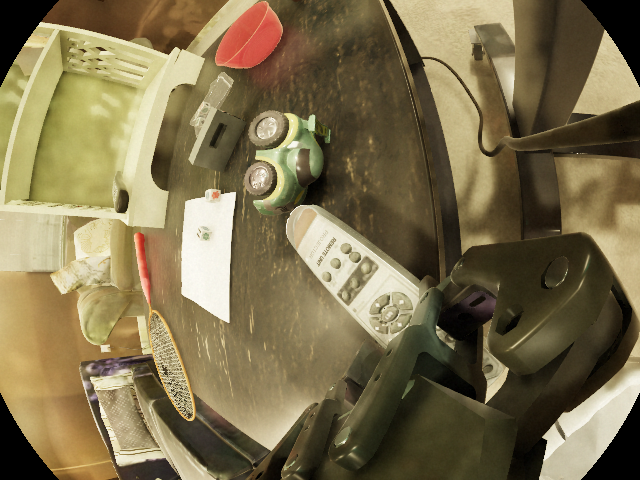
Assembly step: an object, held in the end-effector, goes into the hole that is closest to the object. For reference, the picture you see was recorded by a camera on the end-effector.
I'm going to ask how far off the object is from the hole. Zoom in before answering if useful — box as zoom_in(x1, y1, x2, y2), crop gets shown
zoom_in(110, 10, 470, 370)
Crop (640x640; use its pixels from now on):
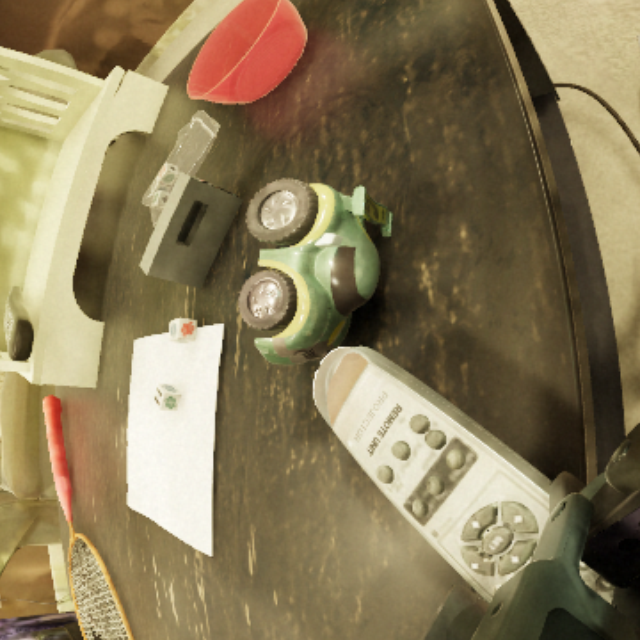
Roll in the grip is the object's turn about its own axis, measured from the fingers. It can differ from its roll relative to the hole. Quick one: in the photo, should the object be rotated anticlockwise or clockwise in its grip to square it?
It should be rotated clockwise in its grip.
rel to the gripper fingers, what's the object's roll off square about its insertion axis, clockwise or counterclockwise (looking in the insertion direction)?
counterclockwise
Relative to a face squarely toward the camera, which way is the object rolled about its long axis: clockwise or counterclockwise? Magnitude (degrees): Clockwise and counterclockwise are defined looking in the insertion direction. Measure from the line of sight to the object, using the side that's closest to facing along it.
Counterclockwise, 30°
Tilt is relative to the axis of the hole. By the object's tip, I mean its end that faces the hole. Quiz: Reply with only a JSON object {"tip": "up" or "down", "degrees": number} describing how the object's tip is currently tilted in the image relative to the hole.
{"tip": "up", "degrees": 7}
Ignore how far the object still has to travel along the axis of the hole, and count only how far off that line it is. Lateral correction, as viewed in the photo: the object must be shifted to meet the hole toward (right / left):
Right
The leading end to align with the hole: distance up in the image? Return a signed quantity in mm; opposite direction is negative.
+1.3
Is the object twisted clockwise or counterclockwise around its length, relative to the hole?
Counterclockwise
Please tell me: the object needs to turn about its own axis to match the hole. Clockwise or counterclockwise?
Clockwise
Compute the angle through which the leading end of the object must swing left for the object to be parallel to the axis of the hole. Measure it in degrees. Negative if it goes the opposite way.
-4
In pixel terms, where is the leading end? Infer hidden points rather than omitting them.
(326, 366)
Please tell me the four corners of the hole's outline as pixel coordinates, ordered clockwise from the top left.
(194, 199), (209, 205), (189, 247), (174, 243)
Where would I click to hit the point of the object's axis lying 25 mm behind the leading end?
(369, 404)
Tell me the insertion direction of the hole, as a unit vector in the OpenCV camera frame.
[-0.64, -0.58, 0.50]
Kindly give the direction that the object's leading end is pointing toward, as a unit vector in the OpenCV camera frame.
[-0.70, -0.61, 0.37]
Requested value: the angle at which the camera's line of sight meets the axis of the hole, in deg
26°
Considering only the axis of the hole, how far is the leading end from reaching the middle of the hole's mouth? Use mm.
Hard to tell at this size: probably 162 to 196 mm. A closer look would help.
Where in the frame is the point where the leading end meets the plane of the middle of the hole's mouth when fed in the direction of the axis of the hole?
(176, 231)
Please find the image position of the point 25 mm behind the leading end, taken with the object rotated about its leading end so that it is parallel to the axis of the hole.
(365, 402)
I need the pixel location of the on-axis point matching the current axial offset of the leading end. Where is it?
(349, 351)
